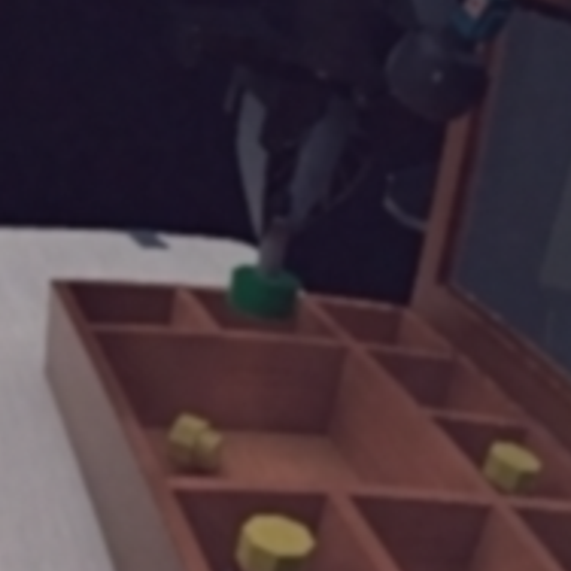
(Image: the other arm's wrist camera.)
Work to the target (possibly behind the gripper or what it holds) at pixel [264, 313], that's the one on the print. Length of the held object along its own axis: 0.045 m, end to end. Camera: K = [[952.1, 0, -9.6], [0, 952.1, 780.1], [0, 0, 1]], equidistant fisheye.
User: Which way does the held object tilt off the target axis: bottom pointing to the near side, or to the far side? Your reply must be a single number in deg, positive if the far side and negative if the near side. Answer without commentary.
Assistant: -1
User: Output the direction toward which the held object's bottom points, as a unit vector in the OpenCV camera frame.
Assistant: [-0.04, 0.67, 0.74]
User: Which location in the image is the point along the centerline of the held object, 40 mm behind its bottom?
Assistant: (275, 229)
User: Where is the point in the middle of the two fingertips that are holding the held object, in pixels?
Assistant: (272, 238)
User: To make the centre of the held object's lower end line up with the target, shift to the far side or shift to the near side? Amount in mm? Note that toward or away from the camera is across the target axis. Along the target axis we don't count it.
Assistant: Unclear from this view: probably between 3 mm to the near side and 17 mm to the far side. I'd look again from closer, or from another side.
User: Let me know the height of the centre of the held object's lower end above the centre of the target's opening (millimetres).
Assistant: 3 mm
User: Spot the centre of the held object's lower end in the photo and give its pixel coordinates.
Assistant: (260, 308)
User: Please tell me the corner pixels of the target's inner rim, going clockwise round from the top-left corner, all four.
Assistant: (188, 289), (301, 299), (343, 340), (221, 329)
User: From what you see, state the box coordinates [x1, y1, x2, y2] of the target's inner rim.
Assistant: [188, 289, 343, 340]
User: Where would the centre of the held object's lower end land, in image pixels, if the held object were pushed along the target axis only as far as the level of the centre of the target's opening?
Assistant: (259, 315)
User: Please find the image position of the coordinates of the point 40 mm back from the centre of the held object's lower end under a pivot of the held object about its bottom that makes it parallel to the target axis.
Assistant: (274, 229)
